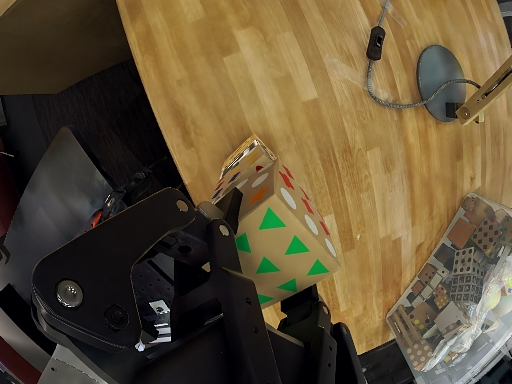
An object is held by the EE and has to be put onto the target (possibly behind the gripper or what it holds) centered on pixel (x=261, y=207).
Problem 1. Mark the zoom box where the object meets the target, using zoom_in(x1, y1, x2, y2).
zoom_in(170, 120, 400, 350)
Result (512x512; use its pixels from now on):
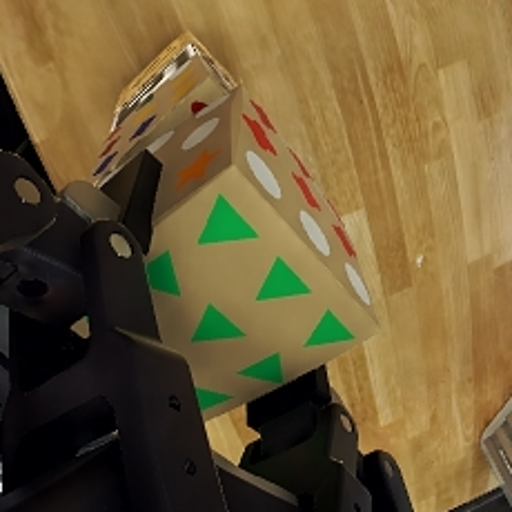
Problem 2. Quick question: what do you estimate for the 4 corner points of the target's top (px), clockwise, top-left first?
(82, 194), (209, 73), (321, 194), (200, 297)
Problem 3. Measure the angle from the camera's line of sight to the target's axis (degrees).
24 degrees
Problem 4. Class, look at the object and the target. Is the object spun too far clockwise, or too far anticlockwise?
clockwise
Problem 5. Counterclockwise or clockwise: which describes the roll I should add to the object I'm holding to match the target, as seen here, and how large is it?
Counterclockwise, 5°.
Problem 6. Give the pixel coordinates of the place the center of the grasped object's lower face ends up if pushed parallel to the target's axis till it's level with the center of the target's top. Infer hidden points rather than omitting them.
(217, 191)
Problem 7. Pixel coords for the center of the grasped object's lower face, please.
(219, 201)
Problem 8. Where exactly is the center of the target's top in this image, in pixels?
(204, 195)
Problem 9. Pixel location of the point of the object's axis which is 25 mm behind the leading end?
(219, 247)
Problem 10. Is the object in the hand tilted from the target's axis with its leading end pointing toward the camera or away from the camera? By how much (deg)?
Toward, 5 degrees
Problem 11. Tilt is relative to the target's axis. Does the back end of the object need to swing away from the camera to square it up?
No
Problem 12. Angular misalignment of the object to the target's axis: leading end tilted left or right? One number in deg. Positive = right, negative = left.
8
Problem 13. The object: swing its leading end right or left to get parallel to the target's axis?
Left
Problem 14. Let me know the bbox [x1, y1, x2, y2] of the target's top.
[82, 73, 321, 297]
